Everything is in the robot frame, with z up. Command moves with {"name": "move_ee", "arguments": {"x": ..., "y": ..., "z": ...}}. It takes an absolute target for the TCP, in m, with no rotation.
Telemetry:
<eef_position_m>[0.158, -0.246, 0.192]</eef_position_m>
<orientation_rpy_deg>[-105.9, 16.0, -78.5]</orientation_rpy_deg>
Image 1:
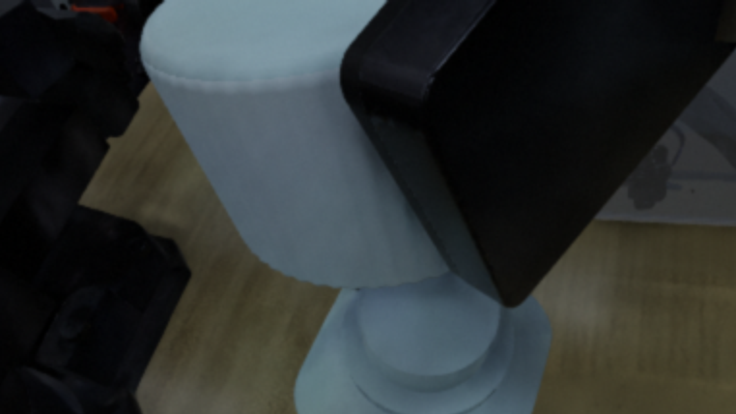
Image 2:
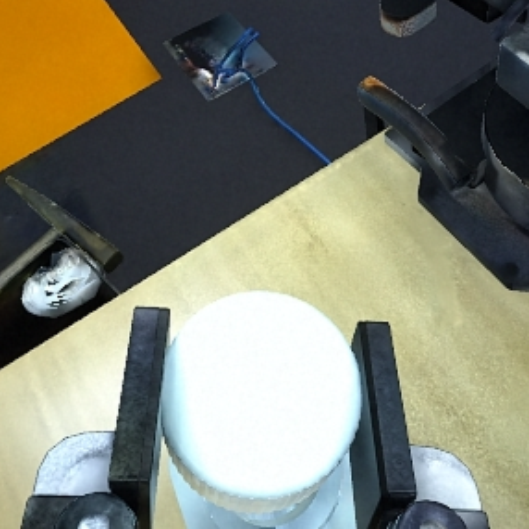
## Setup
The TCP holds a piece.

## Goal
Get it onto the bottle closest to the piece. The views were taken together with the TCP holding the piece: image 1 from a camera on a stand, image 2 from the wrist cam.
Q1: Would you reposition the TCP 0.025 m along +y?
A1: {"name": "move_ee", "arguments": {"x": 0.158, "y": -0.221, "z": 0.192}}
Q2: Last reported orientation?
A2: [-105.9, 16.0, -78.5]
